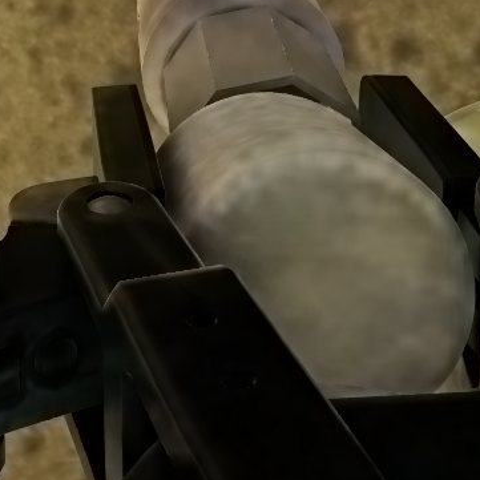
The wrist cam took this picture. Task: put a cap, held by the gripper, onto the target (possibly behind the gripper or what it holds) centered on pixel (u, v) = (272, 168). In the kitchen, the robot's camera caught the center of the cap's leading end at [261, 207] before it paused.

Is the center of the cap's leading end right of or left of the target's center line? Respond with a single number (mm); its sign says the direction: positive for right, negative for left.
-3.0

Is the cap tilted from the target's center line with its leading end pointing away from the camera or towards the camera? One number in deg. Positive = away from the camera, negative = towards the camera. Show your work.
If it were straight, the cap would be seen about 29° from end-on
It's seen about 19° from end-on
Its tail end leans 29 - 19 = 10° towards the camera, so its leading end points away from the camera
Answer: 10

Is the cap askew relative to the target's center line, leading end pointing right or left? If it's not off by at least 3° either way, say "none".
Left

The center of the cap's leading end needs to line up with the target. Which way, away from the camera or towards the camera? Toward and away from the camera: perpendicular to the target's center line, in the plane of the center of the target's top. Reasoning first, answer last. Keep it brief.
Leading end at [261, 207], target at [272, 168]
Gap along the axis ≈ 6.0 mm
Pushed straight on, it lands at [256, 188]
Its miss has a component of 15.0 px away from the camera
Scale that way ≈ 6.12 px/mm
Offset = 15.0 / 6.12 = 2.5 mm
Answer: Towards

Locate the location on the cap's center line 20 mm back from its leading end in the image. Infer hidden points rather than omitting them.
[291, 252]

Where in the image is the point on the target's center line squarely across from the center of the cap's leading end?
[278, 187]
